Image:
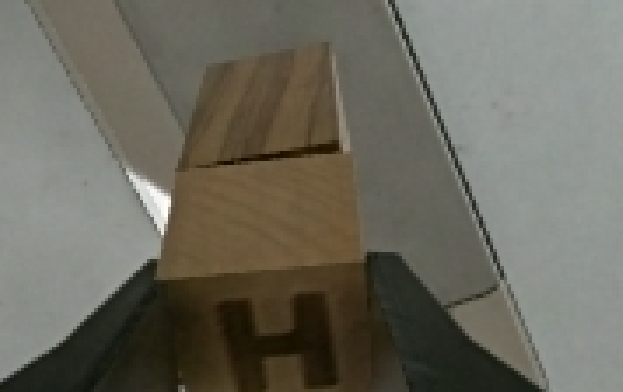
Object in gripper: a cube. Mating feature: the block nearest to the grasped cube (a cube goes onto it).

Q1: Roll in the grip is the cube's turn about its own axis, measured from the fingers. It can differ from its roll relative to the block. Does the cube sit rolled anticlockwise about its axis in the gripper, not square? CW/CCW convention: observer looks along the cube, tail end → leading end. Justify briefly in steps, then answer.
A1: Across its leading end, its midline runs from (191, 240) to (360, 223)
Square in the fingers, that would run from (190, 233) to (361, 230)
So it's rolled about 6° anticlockwise
Answer: yes

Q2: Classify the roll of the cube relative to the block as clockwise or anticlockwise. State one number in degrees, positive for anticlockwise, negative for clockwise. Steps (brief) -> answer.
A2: Across its leading end, its midline runs from (191, 240) to (360, 223)
Matched to the block, that would run from (193, 244) to (360, 218)
So it's rolled about 4° clockwise
Answer: -4

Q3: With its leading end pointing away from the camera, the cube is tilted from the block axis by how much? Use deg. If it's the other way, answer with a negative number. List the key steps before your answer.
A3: If it were straight, the cube would be seen about 28° from end-on
It's seen about 36° from end-on
Its tail end leans 36 - 28 = 8° further from the camera, so its leading end points nearer to the camera
Answer: -8

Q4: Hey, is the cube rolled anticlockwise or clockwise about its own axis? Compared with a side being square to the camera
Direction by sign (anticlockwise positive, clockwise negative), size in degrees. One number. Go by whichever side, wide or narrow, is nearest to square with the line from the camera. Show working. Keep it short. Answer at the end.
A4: Across its leading end, its midline runs from (191, 240) to (360, 223)
Square to the camera, that would run from (190, 229) to (361, 234)
So it's rolled about 9° anticlockwise
Answer: +9

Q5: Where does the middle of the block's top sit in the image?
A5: (274, 228)

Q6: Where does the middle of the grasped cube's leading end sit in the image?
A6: (275, 231)

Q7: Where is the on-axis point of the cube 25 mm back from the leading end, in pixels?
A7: (272, 328)

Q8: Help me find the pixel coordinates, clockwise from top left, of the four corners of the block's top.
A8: (174, 169), (341, 138), (369, 285), (212, 309)

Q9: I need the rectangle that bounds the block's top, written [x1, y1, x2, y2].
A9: [174, 138, 369, 309]

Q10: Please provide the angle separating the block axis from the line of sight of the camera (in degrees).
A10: 28°

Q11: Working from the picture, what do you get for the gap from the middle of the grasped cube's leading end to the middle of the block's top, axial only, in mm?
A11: 4.2 mm

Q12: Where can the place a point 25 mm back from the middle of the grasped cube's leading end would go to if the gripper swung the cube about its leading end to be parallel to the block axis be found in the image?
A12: (271, 311)

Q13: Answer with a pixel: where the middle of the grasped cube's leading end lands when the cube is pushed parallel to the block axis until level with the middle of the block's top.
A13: (275, 220)

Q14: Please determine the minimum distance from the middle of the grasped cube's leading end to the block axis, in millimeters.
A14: 1.6 mm
